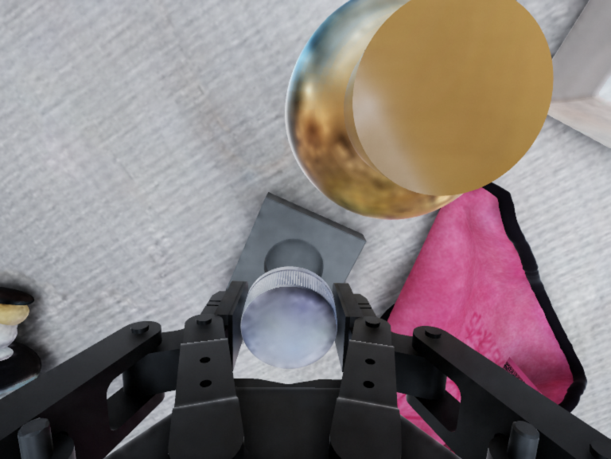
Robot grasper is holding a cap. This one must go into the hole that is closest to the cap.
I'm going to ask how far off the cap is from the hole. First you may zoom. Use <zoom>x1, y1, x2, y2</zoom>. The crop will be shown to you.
<zoom>190, 180, 400, 390</zoom>
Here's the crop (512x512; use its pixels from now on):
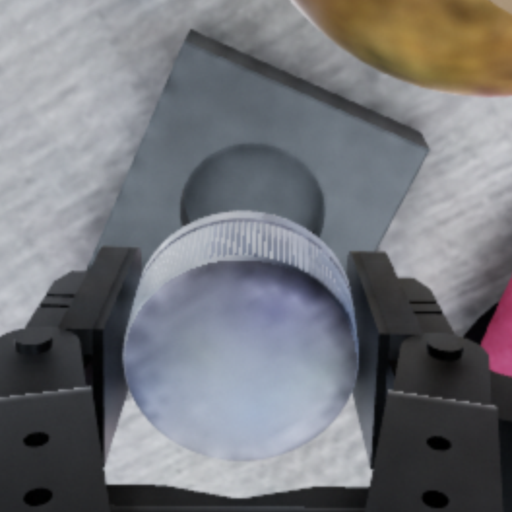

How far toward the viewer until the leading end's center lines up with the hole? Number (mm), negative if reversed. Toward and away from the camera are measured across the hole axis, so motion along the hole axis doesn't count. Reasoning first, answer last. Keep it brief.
Leading end at (244, 309), hole at (252, 212)
Gap along the axis ≈ 78.9 mm
Pushed straight in, it lands at (257, 165)
Its miss has a component of 47.8 px toward the viewer
Scale that way ≈ 3.36 px/mm
Offset = 47.8 / 3.36 = 14.2 mm
So: -14.2

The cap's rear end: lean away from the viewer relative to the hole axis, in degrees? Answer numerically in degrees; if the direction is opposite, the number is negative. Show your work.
If it were straight, the cap would be seen about 30° from end-on
It's seen about 30° from end-on
Its rear end leans 30 - 30 = 0°
So: 0

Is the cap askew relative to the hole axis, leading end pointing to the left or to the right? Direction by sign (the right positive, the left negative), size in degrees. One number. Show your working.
Leading end at (244, 309)
10 mm back along its center line: (242, 339)
If it were straight, that would be at (241, 339)
The difference has a component of 0.8 px to the right
At about 5.76 px/mm, that's 0.8 / 5.76 = 0.1 mm
Its rear end leans asin(0.1 / 10) = 1° that way, so its leading end points to the left
So: -1

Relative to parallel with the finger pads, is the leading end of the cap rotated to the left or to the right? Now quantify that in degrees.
1° right

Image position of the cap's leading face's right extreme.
(351, 318)

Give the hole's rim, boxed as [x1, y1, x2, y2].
[180, 143, 324, 278]

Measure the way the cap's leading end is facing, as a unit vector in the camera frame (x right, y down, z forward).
[-0.01, -0.30, 0.95]
